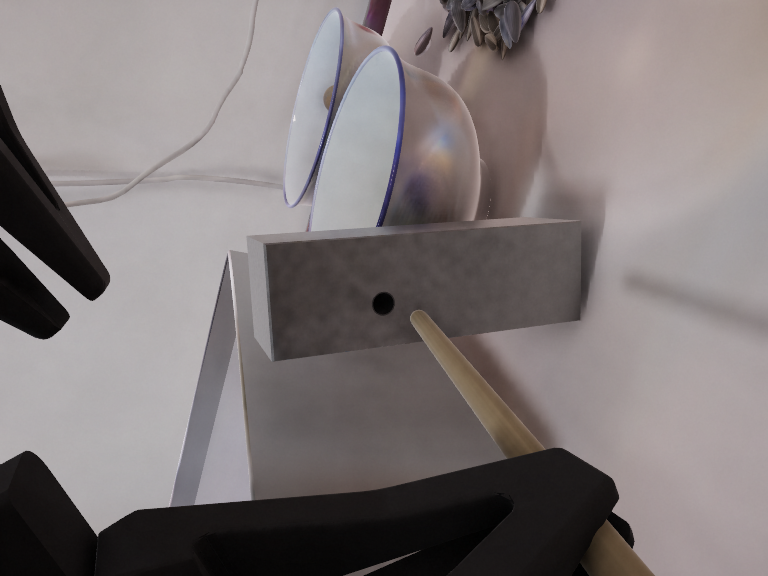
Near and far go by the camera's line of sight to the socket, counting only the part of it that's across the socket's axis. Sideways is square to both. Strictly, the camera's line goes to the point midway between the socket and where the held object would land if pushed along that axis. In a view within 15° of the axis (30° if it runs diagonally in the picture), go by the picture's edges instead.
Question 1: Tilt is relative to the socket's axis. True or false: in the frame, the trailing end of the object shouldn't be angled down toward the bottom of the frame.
True
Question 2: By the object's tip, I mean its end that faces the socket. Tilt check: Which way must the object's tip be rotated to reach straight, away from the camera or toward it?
The tip must be rotated 5.3° toward the camera.
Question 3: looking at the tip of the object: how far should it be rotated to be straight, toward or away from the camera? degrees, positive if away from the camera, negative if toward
-5.3°
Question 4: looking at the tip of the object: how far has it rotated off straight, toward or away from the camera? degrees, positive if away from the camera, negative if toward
+5.3°
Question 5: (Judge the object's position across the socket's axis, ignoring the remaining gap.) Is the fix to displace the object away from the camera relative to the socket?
No
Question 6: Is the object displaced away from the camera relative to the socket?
Yes
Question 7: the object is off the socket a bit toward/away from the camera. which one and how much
away, 5.8 mm
